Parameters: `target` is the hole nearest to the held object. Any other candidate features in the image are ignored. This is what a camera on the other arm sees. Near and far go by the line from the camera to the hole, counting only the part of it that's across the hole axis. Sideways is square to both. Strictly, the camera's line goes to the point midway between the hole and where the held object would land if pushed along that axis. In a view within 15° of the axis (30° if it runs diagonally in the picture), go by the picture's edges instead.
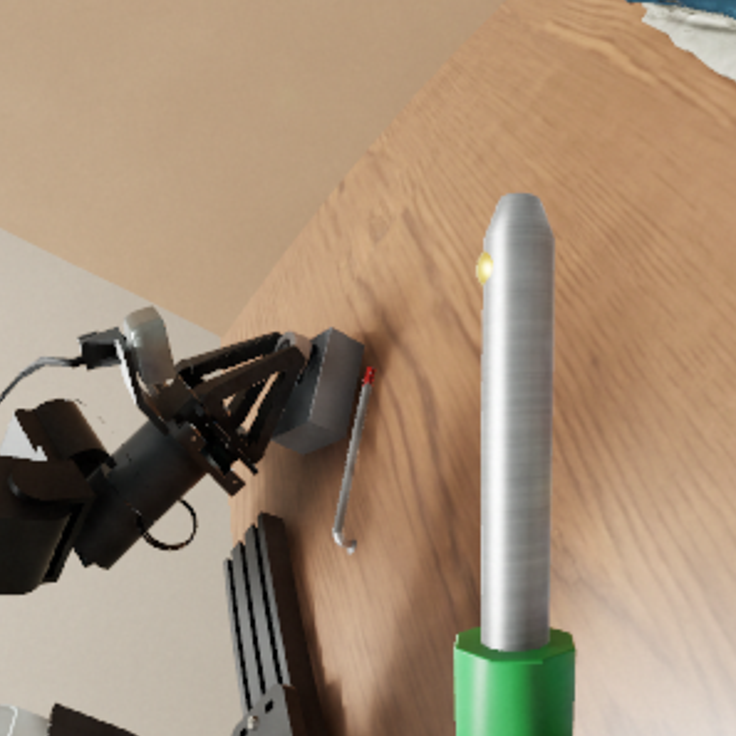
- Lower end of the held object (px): [299, 356]
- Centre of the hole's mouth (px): [305, 364]
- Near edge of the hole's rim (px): [313, 368]
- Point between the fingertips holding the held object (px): [291, 345]
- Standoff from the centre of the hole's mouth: 6.5 mm
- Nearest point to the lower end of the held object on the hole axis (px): [298, 360]
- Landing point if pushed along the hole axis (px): [306, 360]
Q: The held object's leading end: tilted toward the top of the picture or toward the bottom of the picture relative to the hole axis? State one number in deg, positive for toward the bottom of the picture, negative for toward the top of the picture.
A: -6
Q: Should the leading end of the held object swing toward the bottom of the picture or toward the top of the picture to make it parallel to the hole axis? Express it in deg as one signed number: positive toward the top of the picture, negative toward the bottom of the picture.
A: -6
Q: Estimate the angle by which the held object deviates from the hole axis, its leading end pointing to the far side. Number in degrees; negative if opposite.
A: 5
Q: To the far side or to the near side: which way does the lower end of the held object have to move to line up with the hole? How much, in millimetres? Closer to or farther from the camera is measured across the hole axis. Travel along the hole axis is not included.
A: Hard to tell from this view: somewhere between 7.0 mm to the near side and 12.0 mm to the far side. I'd look again from closer, or from another side.
